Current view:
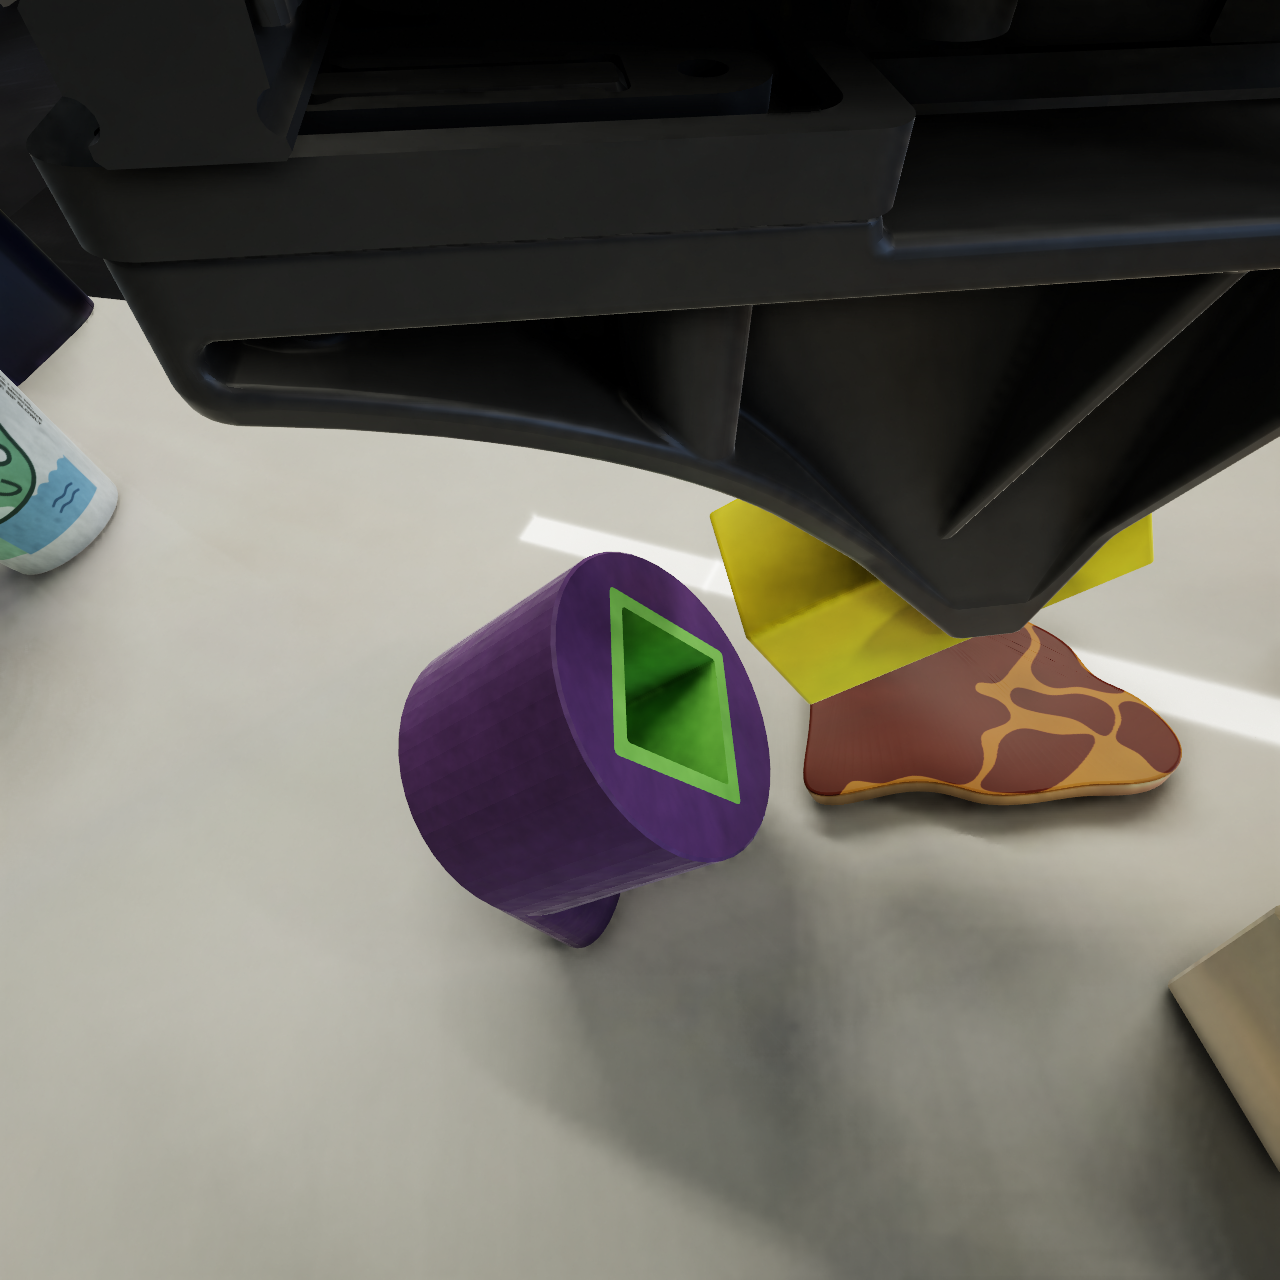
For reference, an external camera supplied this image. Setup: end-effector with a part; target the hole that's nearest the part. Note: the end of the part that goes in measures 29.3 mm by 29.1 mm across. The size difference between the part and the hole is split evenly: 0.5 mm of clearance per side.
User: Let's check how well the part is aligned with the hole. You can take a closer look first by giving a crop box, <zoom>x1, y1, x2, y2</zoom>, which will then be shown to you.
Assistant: <zoom>430, 390, 870, 830</zoom>
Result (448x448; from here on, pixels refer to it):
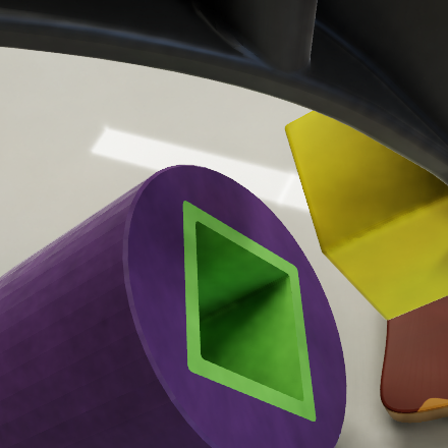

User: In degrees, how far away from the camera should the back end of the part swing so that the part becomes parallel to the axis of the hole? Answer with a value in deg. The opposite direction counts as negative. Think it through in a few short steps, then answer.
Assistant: If it were straight, the part would be seen about 65° from end-on
It's seen about 79° from end-on
Its back end leans 79 - 65 = 14° further from the camera, so its leading end points nearer to the camera
=> -14

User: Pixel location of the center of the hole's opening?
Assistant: (250, 311)

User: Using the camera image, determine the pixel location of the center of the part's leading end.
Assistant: (334, 225)

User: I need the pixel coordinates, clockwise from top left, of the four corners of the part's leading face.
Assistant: (281, 124), (345, 203), (386, 322), (320, 254)

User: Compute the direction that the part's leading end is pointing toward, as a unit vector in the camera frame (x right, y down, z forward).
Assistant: [-0.84, 0.42, 0.34]

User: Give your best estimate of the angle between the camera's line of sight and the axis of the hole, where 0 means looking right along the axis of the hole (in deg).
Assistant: 57 degrees

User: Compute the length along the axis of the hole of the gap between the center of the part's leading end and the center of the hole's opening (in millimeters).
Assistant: 25.2 mm

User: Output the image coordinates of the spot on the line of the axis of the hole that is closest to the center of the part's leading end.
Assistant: (355, 261)
